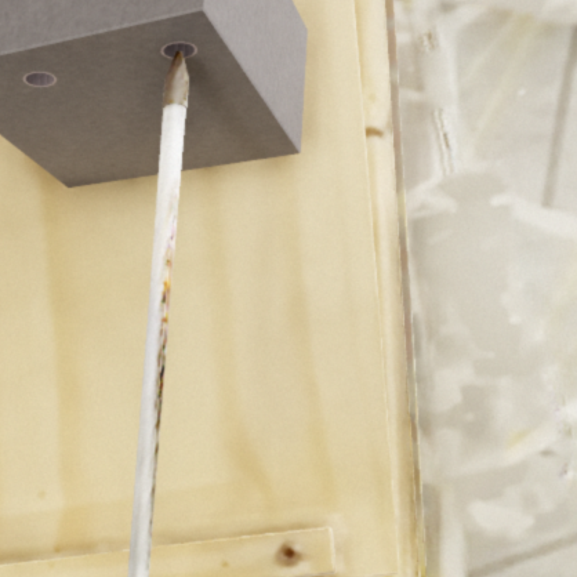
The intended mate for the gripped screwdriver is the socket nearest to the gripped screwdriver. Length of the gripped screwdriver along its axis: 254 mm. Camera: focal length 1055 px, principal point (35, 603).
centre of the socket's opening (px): (178, 50)
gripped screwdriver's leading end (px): (178, 52)
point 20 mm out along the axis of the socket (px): (173, 142)
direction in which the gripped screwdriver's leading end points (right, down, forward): [0.05, -1.00, 0.03]
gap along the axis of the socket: 1 mm
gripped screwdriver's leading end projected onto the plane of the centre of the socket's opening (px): (178, 49)
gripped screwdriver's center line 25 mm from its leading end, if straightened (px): (172, 167)

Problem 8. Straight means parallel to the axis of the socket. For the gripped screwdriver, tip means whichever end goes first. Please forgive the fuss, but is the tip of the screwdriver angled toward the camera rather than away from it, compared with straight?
No

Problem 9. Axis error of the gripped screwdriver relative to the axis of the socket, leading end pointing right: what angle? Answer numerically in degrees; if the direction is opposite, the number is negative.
0
